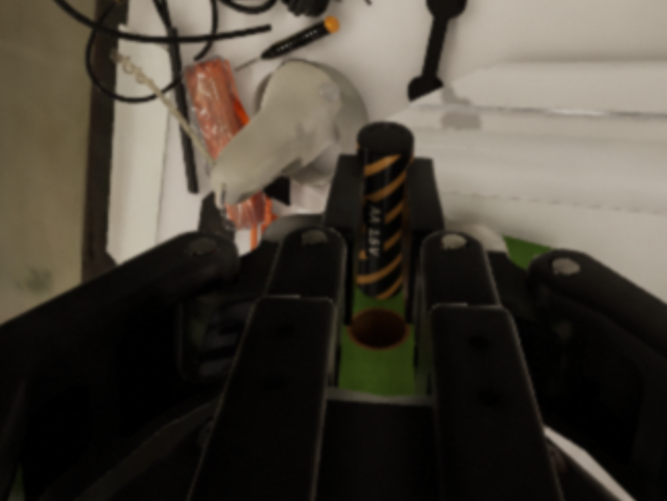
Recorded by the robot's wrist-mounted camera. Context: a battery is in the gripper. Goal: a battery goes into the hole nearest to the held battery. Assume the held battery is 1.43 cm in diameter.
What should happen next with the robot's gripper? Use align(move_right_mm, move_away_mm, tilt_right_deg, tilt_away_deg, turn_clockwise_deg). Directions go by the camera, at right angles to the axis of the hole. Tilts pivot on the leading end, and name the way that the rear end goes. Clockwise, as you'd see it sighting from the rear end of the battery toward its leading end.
align(-0.2, -4.1, 0, 13, 0)
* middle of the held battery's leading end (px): (380, 283)
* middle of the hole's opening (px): (378, 328)
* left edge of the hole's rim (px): (350, 327)
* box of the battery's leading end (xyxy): [356, 264, 404, 303]
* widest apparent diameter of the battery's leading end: 48 px
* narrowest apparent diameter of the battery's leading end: 38 px
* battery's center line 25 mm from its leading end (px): (382, 214)
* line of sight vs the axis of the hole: 52°

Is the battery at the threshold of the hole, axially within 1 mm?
no
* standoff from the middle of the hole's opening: 11.3 mm
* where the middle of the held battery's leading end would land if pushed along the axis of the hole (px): (379, 318)
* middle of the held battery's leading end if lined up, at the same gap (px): (379, 292)
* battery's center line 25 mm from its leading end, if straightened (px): (382, 202)
